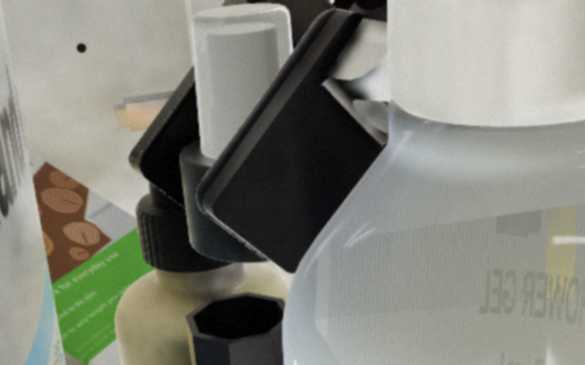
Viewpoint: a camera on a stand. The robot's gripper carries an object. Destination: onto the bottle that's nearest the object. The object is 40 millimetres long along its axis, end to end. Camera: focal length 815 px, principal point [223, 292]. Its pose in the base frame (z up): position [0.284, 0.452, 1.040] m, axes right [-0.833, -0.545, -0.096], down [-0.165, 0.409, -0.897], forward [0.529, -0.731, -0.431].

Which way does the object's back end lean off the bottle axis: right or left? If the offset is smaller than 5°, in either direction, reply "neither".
neither
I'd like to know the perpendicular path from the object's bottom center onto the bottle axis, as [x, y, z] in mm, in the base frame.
[1.7, 6.6, 0.0]
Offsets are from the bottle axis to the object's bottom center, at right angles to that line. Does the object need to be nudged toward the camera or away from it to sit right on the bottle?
Toward it
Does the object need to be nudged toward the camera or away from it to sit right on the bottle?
Toward it
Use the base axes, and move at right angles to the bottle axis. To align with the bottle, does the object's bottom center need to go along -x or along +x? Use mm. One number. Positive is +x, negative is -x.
1.7
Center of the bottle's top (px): [238, 316]
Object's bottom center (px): [258, 235]
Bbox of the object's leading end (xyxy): [190, 210, 328, 264]
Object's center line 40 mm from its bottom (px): [239, 11]
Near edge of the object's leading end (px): [262, 264]
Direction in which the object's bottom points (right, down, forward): [0.10, 0.89, 0.44]
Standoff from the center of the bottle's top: 14.2 mm
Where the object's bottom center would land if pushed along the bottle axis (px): [264, 303]
